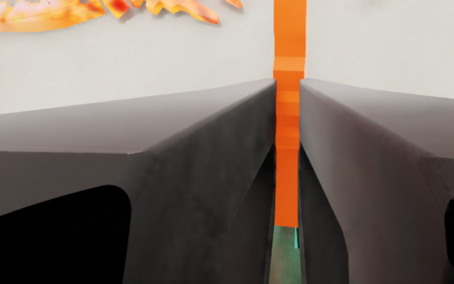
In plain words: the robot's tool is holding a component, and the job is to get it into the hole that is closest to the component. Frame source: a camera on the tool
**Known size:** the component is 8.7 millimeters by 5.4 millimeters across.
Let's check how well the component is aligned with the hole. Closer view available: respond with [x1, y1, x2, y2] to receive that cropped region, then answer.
[140, 34, 390, 284]
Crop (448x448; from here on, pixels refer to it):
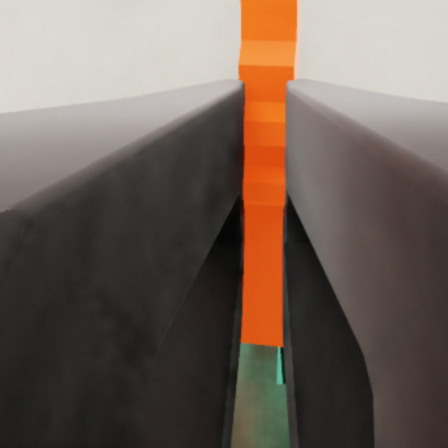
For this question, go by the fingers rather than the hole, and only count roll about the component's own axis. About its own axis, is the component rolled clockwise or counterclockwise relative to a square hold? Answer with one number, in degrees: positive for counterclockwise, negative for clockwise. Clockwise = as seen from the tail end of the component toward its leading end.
-7
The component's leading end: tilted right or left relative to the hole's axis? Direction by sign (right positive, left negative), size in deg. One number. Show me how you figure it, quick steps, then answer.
Leading end at [264, 340]
30 mm back along its center line: [267, 90]
If it were straight, that would be at [245, 90]
The difference has a component of 22.5 px right
At about 10.05 px/mm, that's 22.5 / 10.05 = 2.2 mm
Its tail end leans asin(2.2 / 30) = 4° that way, so its leading end points left
=> -4
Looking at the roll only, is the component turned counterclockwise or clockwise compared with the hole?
Clockwise
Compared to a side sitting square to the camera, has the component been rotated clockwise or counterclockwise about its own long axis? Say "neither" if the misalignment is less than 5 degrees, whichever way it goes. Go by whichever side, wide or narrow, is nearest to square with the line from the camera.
Clockwise
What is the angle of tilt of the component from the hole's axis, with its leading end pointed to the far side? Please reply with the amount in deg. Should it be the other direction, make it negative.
1
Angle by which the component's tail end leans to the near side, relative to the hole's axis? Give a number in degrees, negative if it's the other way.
1
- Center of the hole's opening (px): [314, 352]
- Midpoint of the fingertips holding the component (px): [265, 137]
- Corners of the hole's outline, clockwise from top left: [278, 324], [348, 323], [354, 383], [276, 384]
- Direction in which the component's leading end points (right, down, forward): [0.04, 0.90, 0.43]
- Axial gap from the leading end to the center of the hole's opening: 1.9 mm
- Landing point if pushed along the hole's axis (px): [265, 354]
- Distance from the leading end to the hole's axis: 5.6 mm
